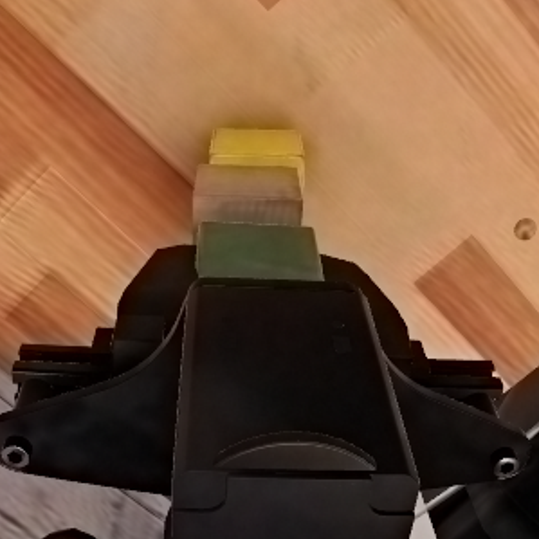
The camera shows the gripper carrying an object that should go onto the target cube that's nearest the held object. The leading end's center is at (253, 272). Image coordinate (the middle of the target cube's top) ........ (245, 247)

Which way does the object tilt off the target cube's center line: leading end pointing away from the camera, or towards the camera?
towards

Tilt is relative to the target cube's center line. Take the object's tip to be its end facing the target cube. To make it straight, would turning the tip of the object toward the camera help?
No
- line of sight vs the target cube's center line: 23°
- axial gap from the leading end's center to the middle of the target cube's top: 16.4 mm
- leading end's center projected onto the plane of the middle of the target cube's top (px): (252, 247)

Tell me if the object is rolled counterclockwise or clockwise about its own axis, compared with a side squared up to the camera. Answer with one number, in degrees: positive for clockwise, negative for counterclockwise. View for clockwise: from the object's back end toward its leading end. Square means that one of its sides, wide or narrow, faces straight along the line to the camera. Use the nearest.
6
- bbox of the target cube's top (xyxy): [190, 196, 303, 297]

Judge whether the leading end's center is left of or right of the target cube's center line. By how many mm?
right, 1.9 mm

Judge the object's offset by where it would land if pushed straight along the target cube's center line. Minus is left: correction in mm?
-1.9 mm
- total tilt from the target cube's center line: 5°
